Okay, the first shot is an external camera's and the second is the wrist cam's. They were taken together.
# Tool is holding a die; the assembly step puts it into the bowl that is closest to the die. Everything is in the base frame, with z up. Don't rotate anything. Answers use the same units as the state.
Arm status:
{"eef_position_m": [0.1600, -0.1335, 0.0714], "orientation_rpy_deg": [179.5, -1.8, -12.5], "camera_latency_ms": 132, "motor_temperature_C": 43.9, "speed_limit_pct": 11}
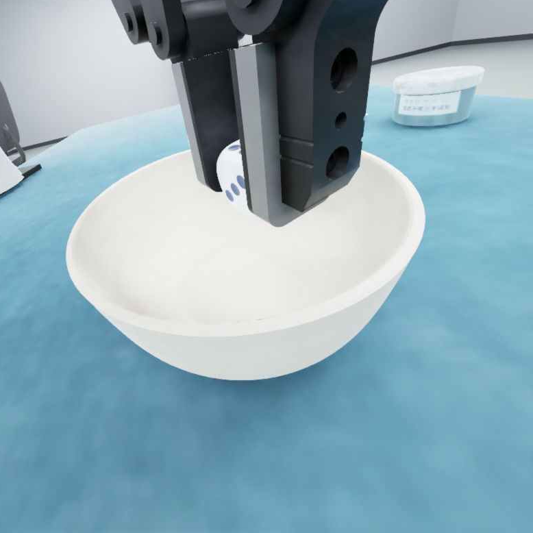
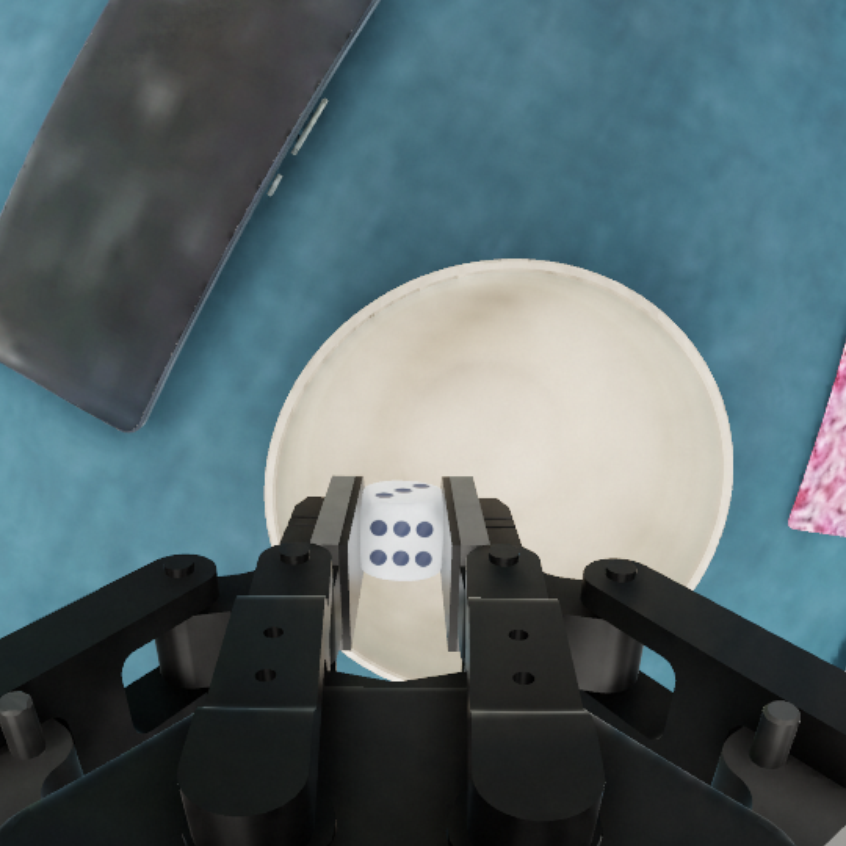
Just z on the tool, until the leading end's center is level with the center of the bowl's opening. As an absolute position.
[0.1600, -0.1335, 0.0674]
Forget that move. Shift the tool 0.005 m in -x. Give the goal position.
[0.1550, -0.1335, 0.0714]
